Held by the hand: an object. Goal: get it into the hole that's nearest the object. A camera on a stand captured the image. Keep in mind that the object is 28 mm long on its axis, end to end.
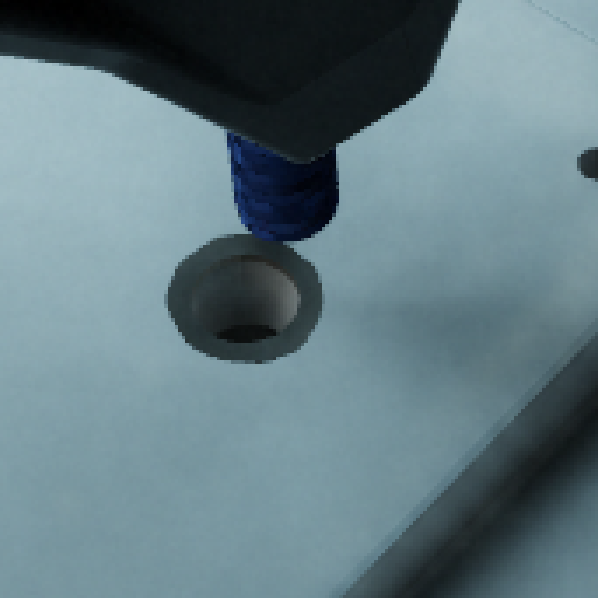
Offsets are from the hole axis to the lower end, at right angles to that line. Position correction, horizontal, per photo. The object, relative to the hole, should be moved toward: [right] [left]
Left
